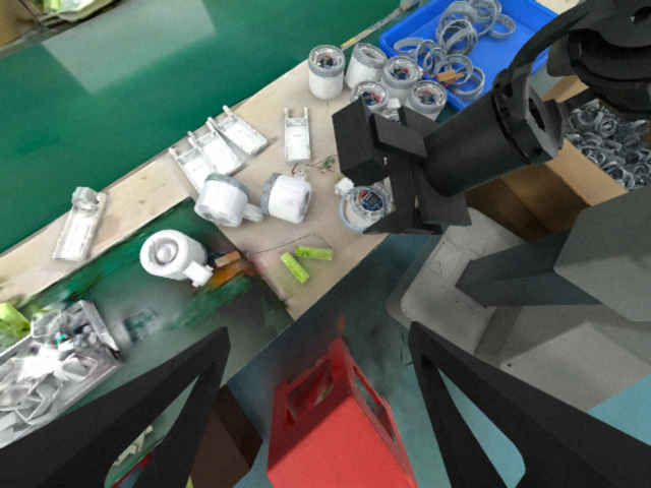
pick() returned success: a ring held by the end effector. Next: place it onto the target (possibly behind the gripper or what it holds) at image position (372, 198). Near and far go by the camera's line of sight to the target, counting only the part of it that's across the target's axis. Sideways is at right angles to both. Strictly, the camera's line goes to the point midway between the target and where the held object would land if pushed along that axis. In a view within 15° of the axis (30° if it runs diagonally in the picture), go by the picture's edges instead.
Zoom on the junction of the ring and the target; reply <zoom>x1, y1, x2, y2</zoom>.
<zoom>310, 150, 440, 280</zoom>
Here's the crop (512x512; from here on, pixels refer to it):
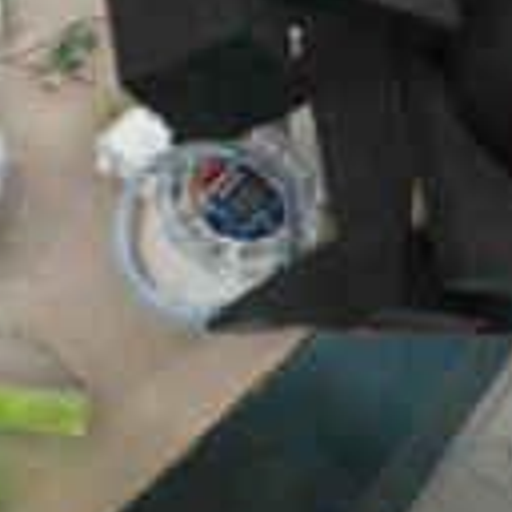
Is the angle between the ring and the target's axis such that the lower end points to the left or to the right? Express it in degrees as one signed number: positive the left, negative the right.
-3
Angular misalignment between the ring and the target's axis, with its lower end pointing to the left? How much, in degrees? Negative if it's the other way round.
-3
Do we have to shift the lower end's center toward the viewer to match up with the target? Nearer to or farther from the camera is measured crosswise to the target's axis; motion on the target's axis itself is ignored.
no
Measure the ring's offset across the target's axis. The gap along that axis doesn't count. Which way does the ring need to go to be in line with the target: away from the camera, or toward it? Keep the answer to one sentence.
It needs to go away from the camera.
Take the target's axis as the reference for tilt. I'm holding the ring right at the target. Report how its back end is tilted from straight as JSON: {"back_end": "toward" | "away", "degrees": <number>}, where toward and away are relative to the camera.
{"back_end": "toward", "degrees": 7}
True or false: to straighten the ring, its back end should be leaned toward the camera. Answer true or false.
false
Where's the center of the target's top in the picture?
(244, 189)
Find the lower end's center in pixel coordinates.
(203, 238)
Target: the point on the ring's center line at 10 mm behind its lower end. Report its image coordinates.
(206, 227)
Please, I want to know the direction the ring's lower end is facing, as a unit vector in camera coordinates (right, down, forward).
[0.08, 0.19, 0.98]
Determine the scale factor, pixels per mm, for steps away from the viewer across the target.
2.7
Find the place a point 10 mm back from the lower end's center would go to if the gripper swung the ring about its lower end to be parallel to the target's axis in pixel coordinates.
(209, 225)
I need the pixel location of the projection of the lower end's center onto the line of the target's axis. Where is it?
(248, 179)
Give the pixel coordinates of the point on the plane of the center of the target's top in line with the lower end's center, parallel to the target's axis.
(200, 247)
